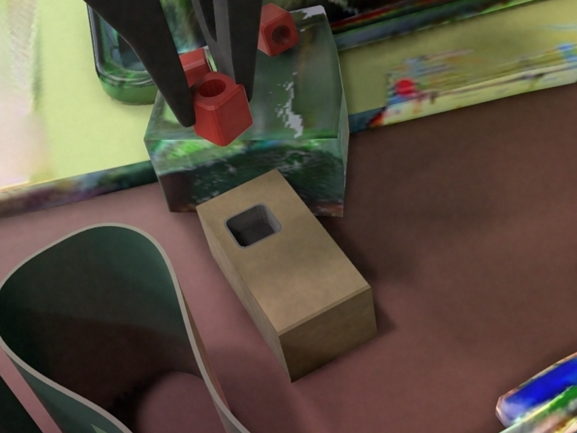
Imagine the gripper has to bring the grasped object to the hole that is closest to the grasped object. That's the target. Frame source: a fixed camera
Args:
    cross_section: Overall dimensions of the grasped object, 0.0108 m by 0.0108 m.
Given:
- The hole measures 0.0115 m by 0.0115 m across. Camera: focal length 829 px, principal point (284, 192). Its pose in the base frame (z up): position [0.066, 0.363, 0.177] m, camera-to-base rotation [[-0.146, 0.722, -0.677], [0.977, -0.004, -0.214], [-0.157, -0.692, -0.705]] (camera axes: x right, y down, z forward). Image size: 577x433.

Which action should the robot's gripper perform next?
Twist the grasped object 21 deg clockwise, as seen from its top. Then guide it straight in.
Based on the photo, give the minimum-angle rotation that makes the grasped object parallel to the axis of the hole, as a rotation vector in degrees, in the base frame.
[-1, 0, 0]
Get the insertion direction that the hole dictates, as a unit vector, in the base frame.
[0.00, 0.00, -1.00]
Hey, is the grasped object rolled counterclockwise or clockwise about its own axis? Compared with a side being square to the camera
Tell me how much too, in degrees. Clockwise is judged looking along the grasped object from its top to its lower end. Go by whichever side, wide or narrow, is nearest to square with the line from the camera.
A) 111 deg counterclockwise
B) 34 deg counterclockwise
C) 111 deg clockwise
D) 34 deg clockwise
B
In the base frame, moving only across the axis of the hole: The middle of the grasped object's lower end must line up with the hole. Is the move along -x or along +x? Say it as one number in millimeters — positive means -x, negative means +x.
0.2
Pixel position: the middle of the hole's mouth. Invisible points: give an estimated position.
(252, 225)
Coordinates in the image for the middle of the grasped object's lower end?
(224, 128)
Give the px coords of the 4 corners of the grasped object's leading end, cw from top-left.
(192, 134), (224, 108), (256, 123), (224, 150)
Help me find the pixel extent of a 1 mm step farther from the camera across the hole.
2.8
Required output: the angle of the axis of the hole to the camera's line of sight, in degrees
44
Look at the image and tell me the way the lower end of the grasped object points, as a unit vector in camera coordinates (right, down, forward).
[0.17, 0.69, 0.70]
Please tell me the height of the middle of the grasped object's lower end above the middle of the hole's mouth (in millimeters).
33.7
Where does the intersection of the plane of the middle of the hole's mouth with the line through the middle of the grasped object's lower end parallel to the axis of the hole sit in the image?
(251, 225)
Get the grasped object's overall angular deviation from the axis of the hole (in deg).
1
